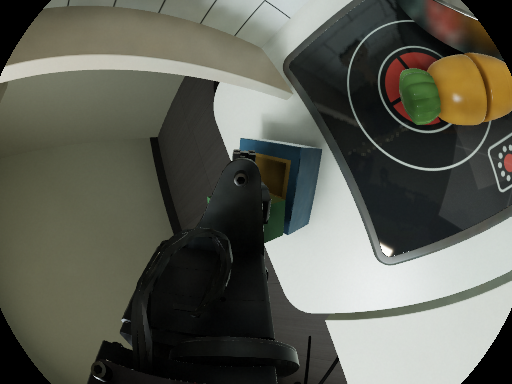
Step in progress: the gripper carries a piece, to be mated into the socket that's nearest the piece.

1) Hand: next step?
Swing the piece's rear end 8 deg to the near side, pivoting on its leading end. Twist it 4 deg clockwise, as seen from its rear end. Shift the piece 25 mm toward the top of the picture and 3 mm to the far side. Then slide it straight in.
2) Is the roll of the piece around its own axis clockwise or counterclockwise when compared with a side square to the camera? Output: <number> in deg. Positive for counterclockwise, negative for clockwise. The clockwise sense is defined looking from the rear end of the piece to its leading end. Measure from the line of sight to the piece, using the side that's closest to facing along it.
-28
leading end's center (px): x=266, y=210
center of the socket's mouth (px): x=262, y=176
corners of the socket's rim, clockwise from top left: x=246, y=154, x=286, y=163, x=280, y=203, x=244, y=188
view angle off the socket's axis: 43 deg
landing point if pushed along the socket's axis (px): x=272, y=208
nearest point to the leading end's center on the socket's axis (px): x=256, y=177
